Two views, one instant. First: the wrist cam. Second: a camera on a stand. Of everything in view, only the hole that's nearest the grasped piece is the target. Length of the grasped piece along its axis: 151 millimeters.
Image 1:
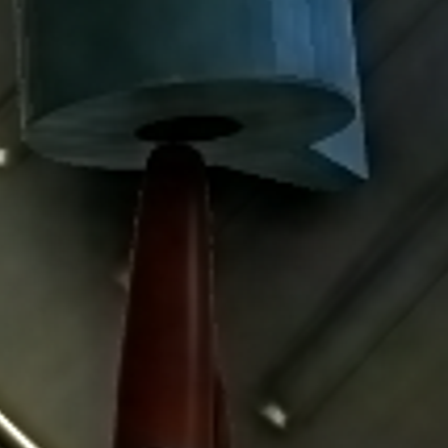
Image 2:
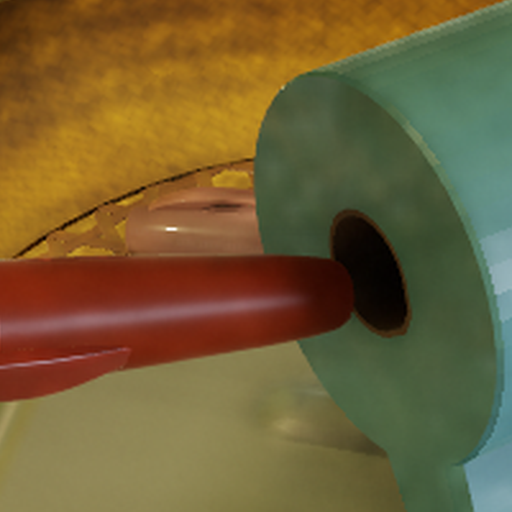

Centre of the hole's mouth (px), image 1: (190, 130)
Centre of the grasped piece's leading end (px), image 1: (176, 155)
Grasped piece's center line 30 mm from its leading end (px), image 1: (164, 399)
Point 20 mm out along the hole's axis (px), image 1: (204, 299)
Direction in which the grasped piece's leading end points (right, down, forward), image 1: [0.05, -0.92, 0.38]
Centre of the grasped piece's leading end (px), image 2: (337, 293)
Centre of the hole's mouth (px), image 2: (369, 275)
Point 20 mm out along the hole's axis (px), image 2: (186, 349)
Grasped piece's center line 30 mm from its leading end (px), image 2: (43, 319)
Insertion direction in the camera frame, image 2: [0.79, -0.36, 0.50]
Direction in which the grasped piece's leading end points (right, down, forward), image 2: [0.82, -0.10, 0.57]
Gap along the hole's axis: 2.3 mm
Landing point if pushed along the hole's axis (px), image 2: (357, 285)
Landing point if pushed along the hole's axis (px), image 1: (174, 136)
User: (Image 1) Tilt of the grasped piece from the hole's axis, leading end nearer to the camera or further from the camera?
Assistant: Further
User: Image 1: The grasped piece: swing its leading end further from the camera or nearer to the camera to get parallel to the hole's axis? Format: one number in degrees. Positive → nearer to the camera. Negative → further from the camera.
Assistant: 14
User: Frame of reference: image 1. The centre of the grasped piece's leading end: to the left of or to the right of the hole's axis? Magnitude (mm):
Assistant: Left, 1.9 mm
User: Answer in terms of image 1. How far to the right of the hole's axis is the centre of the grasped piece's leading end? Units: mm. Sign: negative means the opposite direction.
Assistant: -1.9
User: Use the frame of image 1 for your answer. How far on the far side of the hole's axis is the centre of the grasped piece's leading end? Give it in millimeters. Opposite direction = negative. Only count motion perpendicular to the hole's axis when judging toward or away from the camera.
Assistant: 2.3
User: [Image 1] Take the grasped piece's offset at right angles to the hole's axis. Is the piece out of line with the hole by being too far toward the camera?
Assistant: No
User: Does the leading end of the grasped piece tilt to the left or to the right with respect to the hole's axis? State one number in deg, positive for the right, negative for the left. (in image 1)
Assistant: 6
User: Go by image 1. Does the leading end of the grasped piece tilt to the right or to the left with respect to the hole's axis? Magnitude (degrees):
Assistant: Right, 6°
